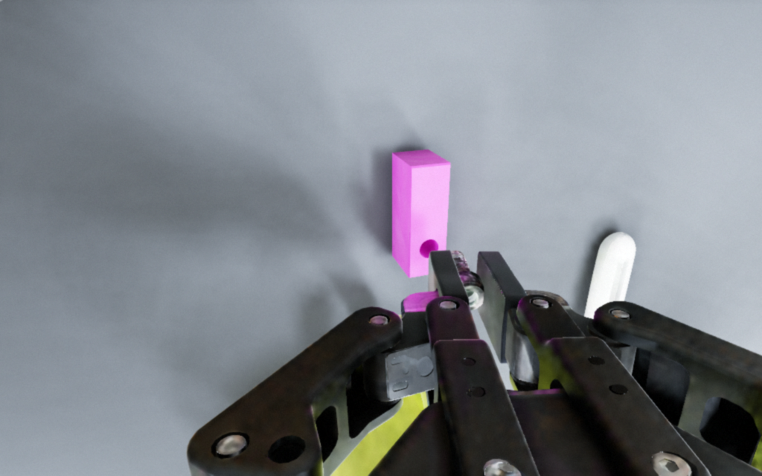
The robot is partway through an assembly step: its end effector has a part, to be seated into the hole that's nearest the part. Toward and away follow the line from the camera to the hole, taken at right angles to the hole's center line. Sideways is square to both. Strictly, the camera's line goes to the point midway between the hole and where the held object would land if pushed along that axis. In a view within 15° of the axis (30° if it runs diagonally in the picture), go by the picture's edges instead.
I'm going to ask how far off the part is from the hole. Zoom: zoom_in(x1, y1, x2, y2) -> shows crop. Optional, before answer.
zoom_in(410, 200, 510, 300)
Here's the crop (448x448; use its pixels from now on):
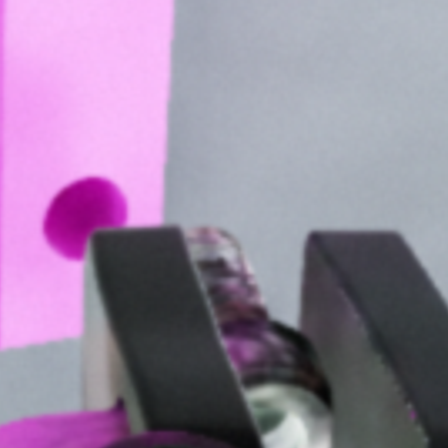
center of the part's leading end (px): [199, 265]
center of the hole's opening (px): [86, 219]
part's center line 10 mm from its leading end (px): [223, 333]
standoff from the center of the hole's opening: 18.5 mm
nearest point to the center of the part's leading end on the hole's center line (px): [170, 308]
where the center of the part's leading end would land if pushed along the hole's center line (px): [111, 178]
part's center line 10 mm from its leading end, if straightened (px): [253, 318]

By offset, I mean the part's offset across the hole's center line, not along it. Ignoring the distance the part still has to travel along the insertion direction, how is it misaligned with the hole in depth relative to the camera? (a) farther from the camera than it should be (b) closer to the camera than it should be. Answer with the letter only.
b

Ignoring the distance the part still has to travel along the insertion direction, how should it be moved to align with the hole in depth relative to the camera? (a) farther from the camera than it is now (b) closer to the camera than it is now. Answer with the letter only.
a

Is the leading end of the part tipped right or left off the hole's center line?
right

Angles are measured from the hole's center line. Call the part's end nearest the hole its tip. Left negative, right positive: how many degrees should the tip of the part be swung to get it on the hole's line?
-14.9°
